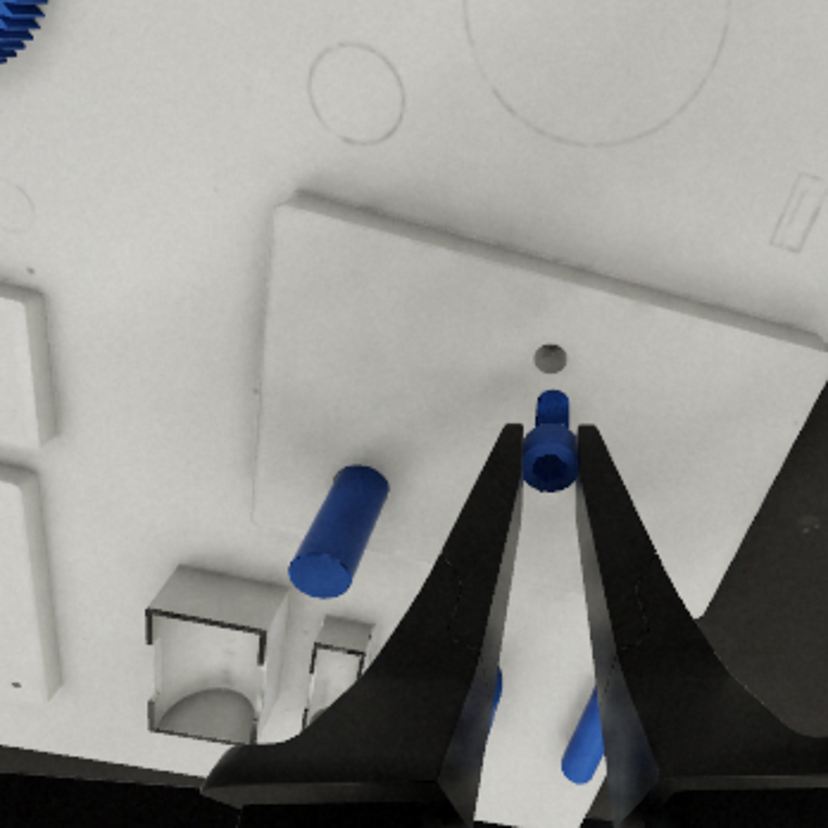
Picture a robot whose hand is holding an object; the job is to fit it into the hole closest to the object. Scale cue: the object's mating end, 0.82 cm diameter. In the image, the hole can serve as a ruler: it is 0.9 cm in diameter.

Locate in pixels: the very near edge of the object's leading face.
(554, 387)

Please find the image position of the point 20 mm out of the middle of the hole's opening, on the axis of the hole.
(547, 396)

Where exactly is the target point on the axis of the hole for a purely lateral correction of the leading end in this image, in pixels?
(547, 393)

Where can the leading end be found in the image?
(553, 402)

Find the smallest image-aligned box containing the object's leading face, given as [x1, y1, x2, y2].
[536, 387, 569, 416]

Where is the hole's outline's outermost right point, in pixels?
(567, 360)

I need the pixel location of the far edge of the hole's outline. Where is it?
(549, 373)

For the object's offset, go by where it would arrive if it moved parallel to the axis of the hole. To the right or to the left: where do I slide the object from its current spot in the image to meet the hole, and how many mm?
To the left, 1.6 mm

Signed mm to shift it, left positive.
1.6 mm

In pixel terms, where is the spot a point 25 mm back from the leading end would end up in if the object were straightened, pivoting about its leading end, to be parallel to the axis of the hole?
(548, 462)

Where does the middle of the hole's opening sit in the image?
(550, 359)

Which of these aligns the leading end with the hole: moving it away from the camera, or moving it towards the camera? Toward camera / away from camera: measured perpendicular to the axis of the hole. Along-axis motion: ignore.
towards

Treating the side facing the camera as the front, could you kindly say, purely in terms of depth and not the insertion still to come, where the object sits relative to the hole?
Behind it

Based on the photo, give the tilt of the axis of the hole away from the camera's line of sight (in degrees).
27°

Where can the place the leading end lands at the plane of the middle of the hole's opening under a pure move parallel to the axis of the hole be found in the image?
(555, 368)

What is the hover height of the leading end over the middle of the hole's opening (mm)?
18.1 mm
